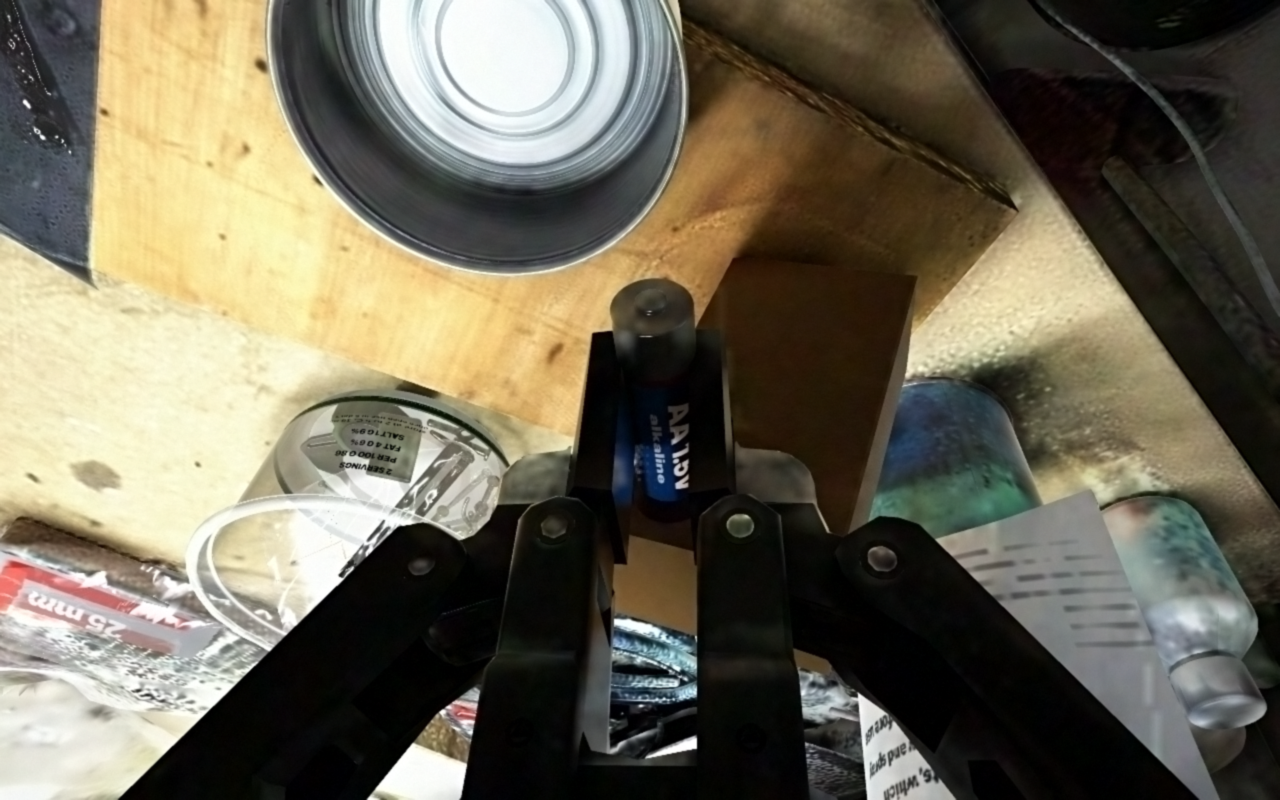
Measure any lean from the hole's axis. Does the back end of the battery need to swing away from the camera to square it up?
Yes

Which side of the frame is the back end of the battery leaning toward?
Right

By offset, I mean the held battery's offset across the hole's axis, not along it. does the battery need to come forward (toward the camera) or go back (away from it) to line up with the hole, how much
forward, 1.8 mm

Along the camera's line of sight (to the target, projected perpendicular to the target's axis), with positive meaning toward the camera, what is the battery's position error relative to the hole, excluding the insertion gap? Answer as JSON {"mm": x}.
{"mm": -1.8}
